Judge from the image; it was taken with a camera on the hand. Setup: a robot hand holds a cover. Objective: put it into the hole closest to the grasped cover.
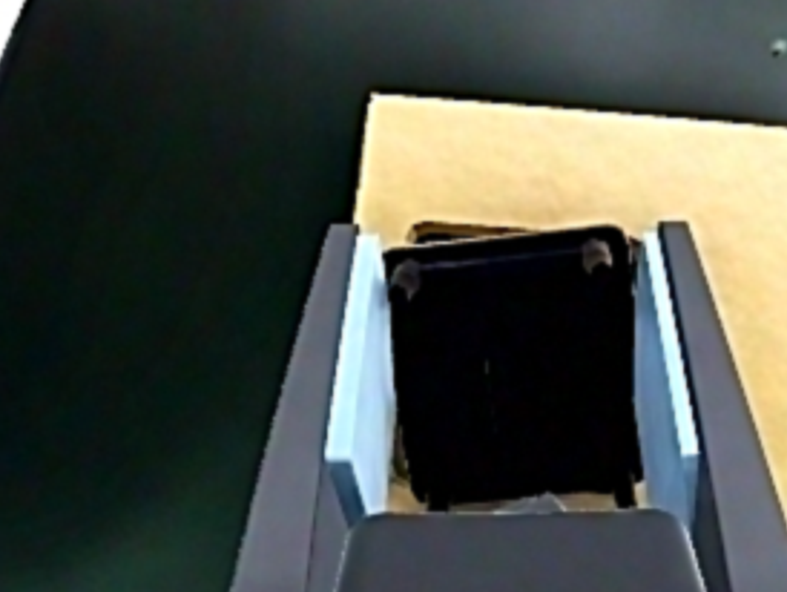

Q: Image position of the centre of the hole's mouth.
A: [517, 361]

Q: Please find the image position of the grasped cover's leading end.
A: [515, 369]

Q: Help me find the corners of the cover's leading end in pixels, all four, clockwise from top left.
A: [373, 247], [627, 220], [650, 477], [413, 501]

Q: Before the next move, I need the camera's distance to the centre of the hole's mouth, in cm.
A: 15.4 cm

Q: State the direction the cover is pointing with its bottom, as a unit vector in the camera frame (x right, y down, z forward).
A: [-0.04, -0.07, 1.00]

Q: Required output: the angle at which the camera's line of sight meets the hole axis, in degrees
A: 3

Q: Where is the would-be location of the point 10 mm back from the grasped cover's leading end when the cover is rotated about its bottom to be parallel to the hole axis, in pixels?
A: [516, 366]

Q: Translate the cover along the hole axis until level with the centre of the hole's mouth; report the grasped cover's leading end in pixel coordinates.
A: [514, 371]

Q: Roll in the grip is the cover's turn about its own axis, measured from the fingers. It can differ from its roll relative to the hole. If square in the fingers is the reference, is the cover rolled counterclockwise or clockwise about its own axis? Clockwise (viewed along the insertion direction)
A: counterclockwise

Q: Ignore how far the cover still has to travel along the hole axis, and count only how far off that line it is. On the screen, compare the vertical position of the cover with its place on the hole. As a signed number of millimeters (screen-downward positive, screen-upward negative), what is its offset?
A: +2 mm

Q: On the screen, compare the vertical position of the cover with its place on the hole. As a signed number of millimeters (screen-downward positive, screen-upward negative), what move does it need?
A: -2 mm

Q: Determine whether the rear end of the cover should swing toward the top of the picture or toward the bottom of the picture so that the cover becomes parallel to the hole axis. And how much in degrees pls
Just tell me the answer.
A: 21 deg up

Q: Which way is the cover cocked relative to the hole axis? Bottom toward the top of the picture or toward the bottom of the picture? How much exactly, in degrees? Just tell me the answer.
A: 21 deg up

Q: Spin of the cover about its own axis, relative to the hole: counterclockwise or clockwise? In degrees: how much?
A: 11 deg counterclockwise

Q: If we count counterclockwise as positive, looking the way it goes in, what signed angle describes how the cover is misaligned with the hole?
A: 11°
